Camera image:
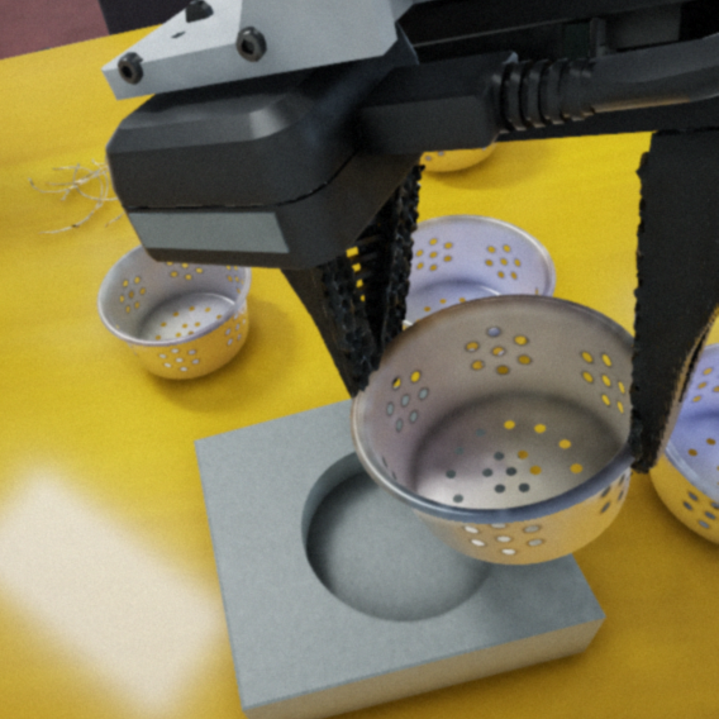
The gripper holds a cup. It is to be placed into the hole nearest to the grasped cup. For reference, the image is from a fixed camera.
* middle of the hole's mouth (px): [395, 525]
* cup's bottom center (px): [511, 472]
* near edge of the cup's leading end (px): [506, 566]
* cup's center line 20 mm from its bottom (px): [499, 430]
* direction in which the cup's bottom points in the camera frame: [0.41, 0.67, 0.62]
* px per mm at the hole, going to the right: 3.1

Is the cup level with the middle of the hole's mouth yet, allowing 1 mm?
no
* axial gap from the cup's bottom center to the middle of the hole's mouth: 33.7 mm
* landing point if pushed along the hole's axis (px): [499, 523]

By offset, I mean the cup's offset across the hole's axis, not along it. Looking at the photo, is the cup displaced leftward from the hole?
No

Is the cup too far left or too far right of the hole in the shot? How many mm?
Right, 32.4 mm

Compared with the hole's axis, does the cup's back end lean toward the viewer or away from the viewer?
away

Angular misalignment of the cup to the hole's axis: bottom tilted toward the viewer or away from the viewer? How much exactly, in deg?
toward, 3 degrees

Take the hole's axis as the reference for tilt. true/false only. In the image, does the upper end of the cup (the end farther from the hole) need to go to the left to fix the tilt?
false

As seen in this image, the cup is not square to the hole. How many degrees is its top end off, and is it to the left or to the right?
15 degrees, to the left
